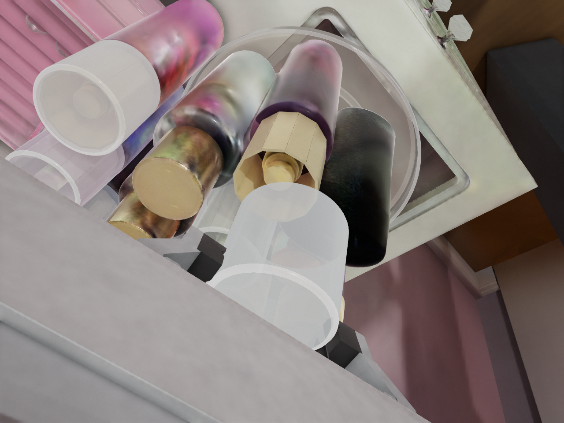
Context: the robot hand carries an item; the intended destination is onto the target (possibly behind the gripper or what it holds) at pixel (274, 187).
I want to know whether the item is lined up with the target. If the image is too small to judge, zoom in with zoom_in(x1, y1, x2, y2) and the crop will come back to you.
zoom_in(150, 90, 440, 380)
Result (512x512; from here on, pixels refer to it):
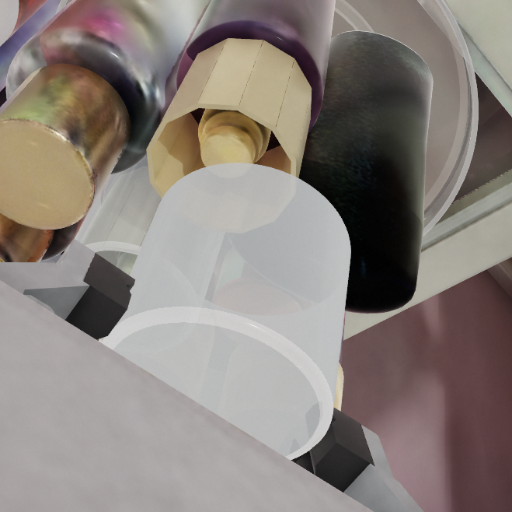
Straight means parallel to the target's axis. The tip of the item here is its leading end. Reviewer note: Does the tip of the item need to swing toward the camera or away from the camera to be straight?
The tip needs to swing 3° away from the camera.
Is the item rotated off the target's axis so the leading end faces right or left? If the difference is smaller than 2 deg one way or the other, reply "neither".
neither
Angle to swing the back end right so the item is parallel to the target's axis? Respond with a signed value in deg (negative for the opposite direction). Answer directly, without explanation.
0
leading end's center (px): (250, 244)
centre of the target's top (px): (220, 172)
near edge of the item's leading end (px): (276, 168)
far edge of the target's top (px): (204, 229)
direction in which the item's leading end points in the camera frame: [0.20, -0.62, 0.76]
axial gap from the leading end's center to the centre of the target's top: 29.1 mm
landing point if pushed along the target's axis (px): (267, 179)
